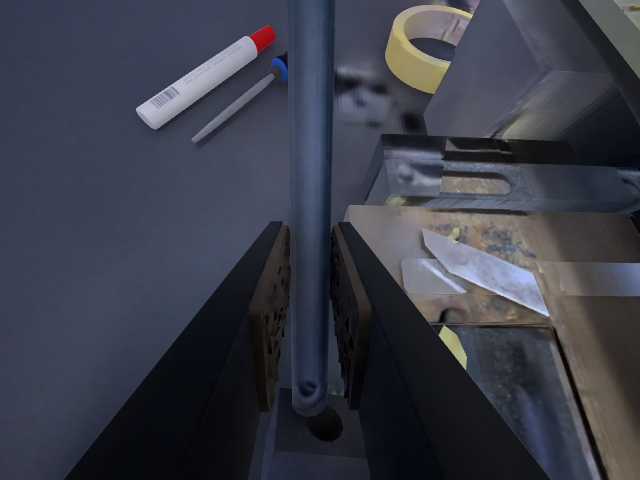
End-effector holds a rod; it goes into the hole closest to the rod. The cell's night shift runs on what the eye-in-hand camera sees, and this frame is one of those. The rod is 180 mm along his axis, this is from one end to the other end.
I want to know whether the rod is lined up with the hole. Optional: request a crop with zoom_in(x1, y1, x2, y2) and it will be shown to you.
zoom_in(180, 280, 380, 480)
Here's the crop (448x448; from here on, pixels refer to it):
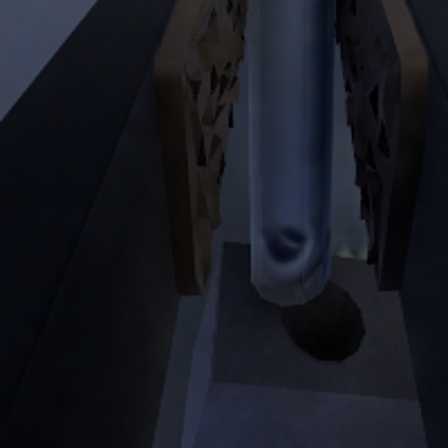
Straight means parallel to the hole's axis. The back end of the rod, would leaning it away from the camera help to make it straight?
Yes
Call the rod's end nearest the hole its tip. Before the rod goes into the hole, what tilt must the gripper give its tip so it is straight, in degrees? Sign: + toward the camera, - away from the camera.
+5°
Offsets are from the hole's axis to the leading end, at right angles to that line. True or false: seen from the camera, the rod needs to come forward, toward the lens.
True
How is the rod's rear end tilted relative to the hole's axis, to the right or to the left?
left
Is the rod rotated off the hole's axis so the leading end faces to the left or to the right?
right
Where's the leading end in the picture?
(290, 268)
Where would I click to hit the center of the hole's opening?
(322, 316)
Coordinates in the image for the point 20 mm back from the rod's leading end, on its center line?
(290, 167)
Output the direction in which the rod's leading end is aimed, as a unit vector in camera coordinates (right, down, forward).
[-0.01, 0.98, 0.18]
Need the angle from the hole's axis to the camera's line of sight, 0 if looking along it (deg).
45
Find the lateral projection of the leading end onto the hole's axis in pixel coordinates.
(328, 298)
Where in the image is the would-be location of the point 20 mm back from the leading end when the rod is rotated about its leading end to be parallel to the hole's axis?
(318, 168)
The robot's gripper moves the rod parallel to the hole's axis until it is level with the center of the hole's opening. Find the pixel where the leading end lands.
(285, 286)
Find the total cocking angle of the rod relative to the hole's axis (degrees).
14
